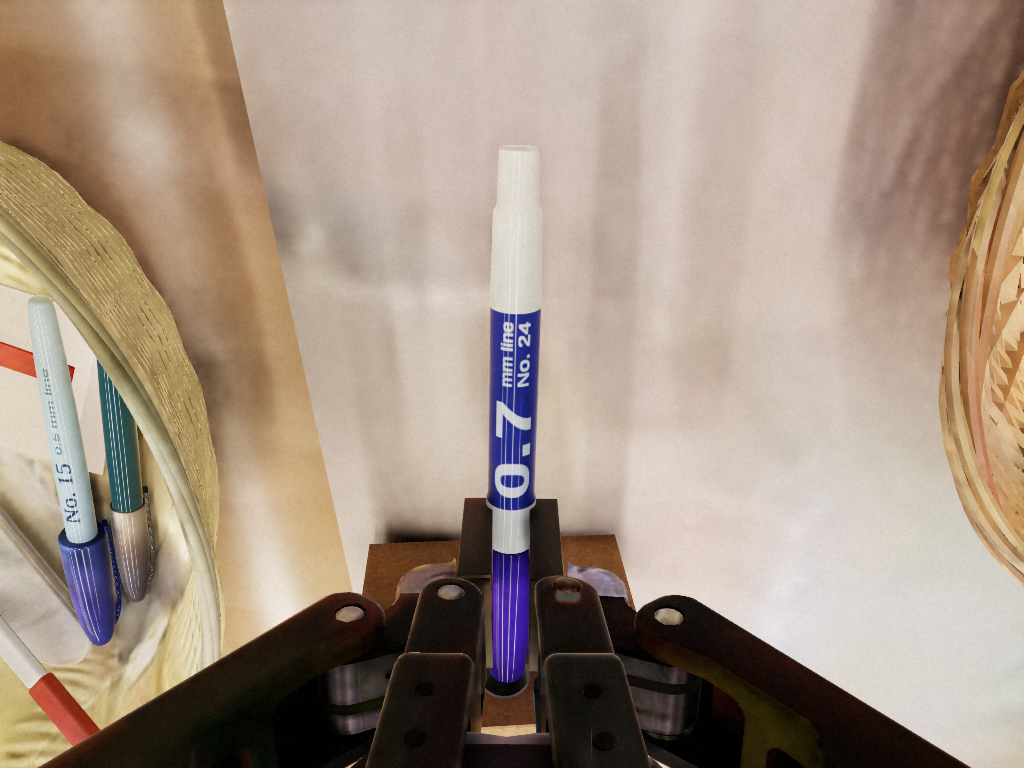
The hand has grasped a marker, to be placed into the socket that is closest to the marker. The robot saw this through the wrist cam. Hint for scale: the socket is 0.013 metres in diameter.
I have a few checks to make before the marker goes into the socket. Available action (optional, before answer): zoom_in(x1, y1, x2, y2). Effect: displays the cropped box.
zoom_in(400, 530, 600, 730)
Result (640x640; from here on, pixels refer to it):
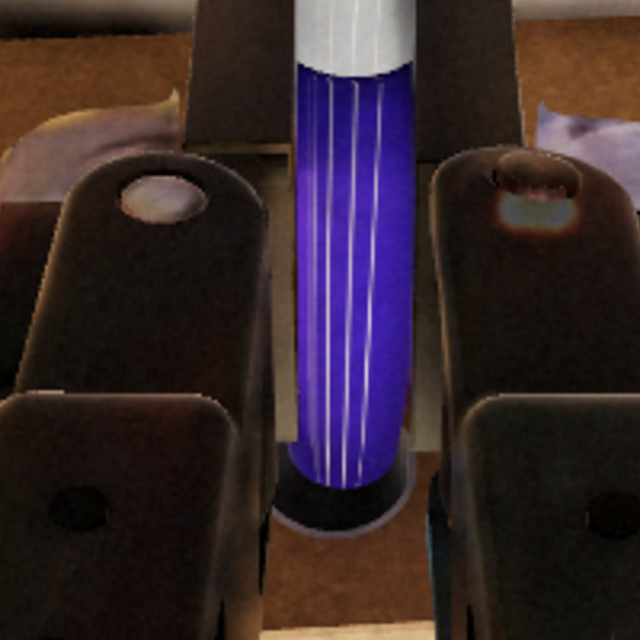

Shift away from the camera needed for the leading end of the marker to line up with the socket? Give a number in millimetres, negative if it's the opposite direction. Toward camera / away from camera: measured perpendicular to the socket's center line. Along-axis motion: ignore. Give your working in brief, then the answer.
Leading end at (342, 443), socket at (333, 463)
Gap along the axis ≈ 1.5 mm
Pushed straight in, it lands at (342, 455)
Its miss has a component of 8.3 px farther from the camera
Scale that way ≈ 10.09 px/mm
Offset = 8.3 / 10.09 = 0.8 mm
=> -0.8

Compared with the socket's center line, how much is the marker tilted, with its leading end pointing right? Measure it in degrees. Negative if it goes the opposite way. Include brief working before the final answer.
Leading end at (342, 443)
30 mm back along its center line: (349, 167)
If it were straight, that would be at (345, 194)
The difference has a component of 3.5 px right
At about 12.61 px/mm, that's 3.5 / 12.61 = 0.3 mm
Its rear end leans asin(0.3 / 30) = 1° that way, so its leading end points left
=> -1

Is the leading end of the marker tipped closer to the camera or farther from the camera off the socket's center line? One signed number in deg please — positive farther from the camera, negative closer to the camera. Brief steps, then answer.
If it were straight, the marker would be seen about 37° from end-on
It's seen about 43° from end-on
Its rear end leans 43 - 37 = 6° farther from the camera, so its leading end points closer to the camera
=> -6
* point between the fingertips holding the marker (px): (350, 16)
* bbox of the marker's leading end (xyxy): [286, 399, 399, 489]
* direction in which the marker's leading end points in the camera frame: [-0.02, 0.91, 0.42]
